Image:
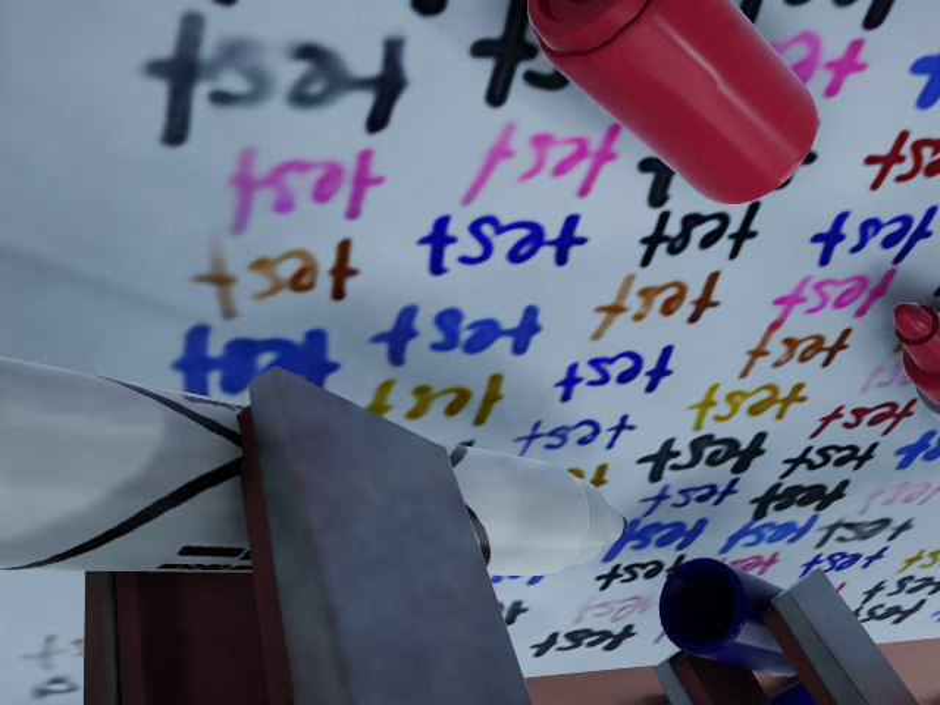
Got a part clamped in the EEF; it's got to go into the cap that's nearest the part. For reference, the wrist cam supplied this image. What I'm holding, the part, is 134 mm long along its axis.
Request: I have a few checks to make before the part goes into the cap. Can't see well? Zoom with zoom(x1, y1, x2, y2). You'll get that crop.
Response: zoom(400, 345, 760, 705)
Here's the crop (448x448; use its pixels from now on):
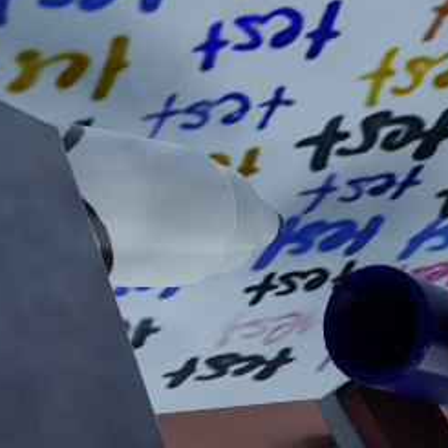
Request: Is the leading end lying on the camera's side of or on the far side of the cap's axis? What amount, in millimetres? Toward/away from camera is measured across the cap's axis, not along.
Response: far side, 4.5 mm
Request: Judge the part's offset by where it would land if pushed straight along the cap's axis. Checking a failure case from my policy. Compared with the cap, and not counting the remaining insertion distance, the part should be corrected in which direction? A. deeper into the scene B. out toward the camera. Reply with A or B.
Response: B
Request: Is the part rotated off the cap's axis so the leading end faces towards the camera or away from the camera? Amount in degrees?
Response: away, 10.4 degrees
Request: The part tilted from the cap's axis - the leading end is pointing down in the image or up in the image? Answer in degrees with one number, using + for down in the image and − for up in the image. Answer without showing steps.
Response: -7.5
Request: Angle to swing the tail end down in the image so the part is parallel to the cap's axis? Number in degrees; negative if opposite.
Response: -7.5
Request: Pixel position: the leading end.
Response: [280, 225]
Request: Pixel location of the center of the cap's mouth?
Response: [373, 323]
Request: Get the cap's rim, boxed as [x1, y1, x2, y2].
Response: [329, 273, 418, 374]
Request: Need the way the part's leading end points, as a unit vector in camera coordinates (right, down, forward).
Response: [0.55, 0.17, 0.82]
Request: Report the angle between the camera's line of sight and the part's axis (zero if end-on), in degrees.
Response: 25.7 degrees
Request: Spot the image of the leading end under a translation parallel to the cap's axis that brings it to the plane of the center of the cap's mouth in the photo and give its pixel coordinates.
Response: [364, 260]
